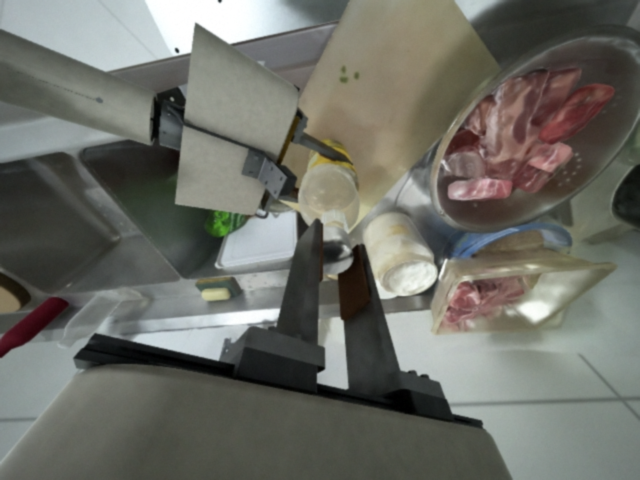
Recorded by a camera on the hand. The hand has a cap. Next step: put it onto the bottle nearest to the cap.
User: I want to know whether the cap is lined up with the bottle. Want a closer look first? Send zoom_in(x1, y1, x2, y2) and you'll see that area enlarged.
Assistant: zoom_in(270, 190, 370, 290)
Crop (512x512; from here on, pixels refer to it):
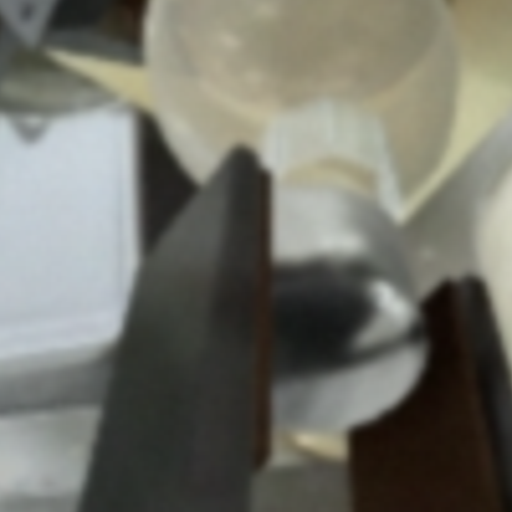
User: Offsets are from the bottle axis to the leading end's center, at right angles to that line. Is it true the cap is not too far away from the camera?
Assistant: Yes
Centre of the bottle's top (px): [329, 211]
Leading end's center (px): [305, 268]
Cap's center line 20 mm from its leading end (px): [313, 365]
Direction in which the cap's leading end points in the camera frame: [-0.01, -0.62, 0.79]
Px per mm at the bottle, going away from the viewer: 5.0
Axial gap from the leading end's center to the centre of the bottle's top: 20.6 mm
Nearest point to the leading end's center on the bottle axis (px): [336, 293]
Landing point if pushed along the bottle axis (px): [301, 187]
